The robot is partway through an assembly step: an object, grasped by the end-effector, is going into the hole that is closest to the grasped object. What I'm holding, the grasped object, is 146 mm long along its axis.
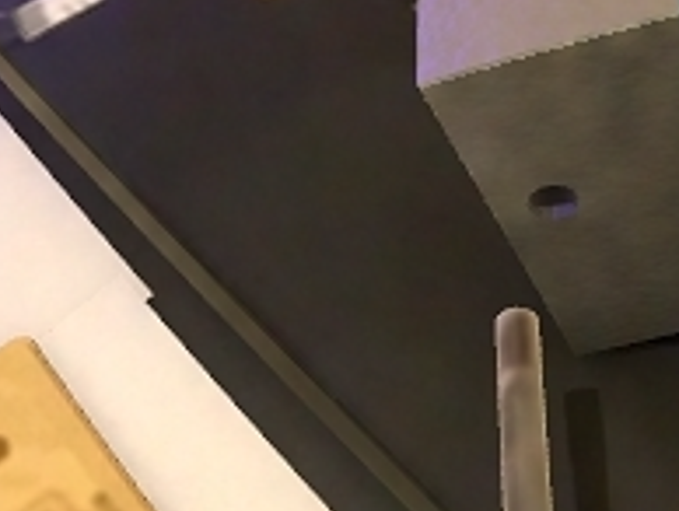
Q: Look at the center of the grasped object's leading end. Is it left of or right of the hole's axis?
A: Left
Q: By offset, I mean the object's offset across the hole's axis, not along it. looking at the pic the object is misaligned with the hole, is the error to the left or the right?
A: to the left
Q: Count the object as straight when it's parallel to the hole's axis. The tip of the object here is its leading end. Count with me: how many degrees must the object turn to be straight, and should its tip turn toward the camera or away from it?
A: 5 degrees, toward the camera.
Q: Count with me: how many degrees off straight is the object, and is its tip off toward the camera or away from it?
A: 5 degrees, away from the camera.
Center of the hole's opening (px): (553, 202)
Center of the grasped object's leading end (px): (516, 321)
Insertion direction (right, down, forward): [-0.07, -0.88, 0.47]
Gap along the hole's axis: 31.0 mm
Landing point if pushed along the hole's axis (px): (509, 197)
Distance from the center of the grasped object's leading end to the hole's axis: 9.2 mm
